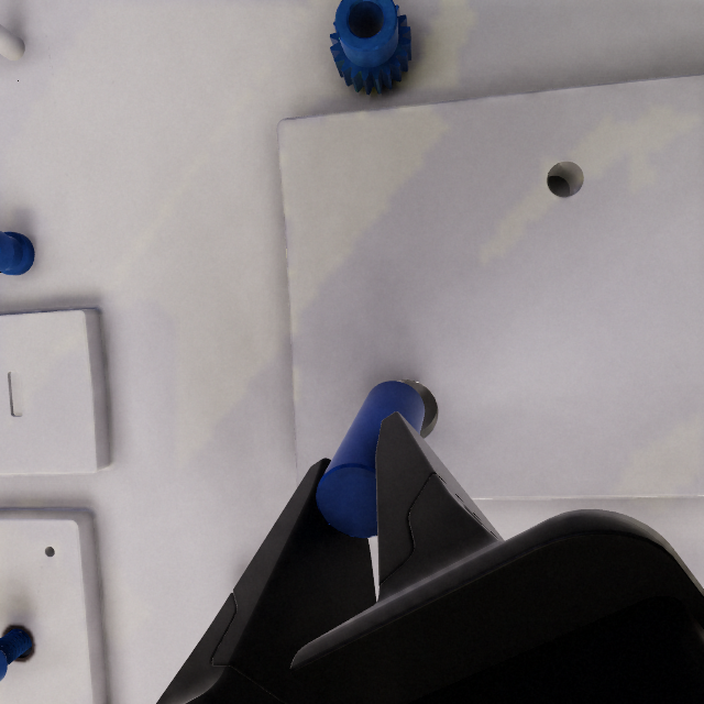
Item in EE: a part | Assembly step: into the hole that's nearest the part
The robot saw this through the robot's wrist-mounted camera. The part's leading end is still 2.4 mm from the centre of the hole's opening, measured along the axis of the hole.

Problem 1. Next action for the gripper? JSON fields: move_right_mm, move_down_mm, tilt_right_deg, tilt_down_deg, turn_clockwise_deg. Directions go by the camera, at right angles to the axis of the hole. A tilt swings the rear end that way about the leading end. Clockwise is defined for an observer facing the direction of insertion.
{"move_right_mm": 2.7, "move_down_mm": 1.5, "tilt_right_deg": 4, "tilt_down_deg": -12, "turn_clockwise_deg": 0}
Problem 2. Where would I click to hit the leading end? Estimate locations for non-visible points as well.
(395, 407)
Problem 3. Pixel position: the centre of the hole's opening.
(405, 412)
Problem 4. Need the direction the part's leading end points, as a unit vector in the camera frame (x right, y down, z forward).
[0.22, -0.26, 0.94]
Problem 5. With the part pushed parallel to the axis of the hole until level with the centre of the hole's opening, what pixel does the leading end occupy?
(395, 406)
